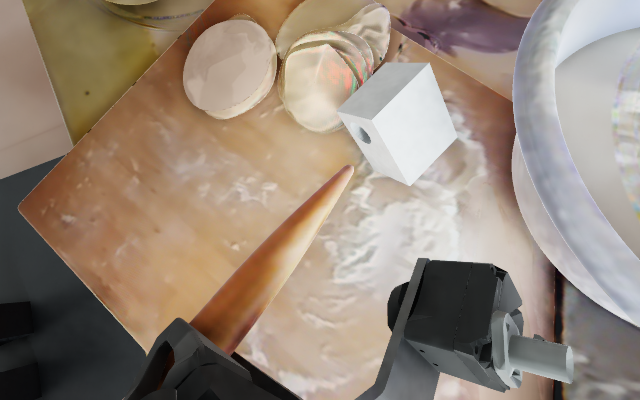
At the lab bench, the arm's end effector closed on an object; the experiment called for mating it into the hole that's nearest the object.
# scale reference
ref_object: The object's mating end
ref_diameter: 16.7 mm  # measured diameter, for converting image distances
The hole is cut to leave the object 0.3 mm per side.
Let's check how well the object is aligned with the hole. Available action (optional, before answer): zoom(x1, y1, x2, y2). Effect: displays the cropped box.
zoom(270, 120, 410, 260)
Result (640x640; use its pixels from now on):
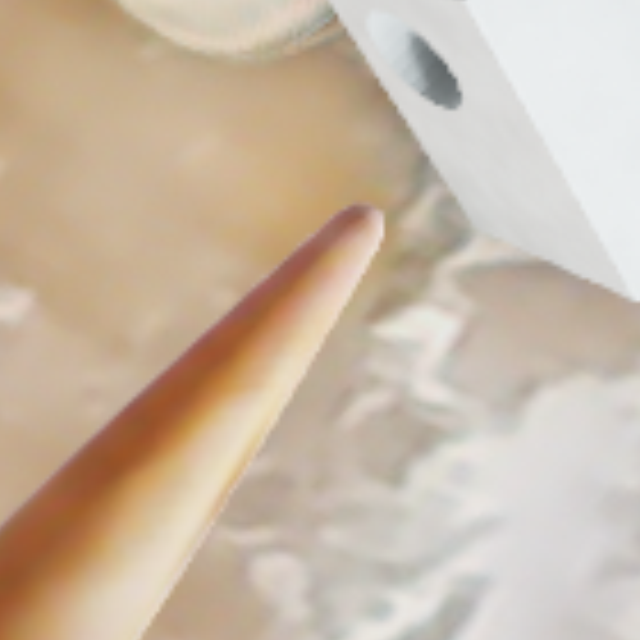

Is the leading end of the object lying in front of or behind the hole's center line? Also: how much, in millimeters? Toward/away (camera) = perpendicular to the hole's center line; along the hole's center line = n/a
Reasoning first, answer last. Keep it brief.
Leading end at (372, 211), hole at (414, 61)
Gap along the axis ≈ 19.6 mm
Pushed straight in, it lands at (475, 108)
Its miss has a component of 10.2 px toward the viewer
Scale that way ≈ 2.57 px/mm
Offset = 10.2 / 2.57 = 4.0 mm
Answer: in front, 4.0 mm

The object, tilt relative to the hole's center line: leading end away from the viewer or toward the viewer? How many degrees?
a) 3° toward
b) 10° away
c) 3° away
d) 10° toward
b

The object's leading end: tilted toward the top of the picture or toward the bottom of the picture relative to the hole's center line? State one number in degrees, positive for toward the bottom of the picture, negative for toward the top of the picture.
-5

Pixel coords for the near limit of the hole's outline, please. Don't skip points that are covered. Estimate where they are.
(429, 43)

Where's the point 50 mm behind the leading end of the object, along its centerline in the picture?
(131, 504)

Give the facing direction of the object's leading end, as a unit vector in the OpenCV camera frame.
[0.61, -0.74, 0.28]
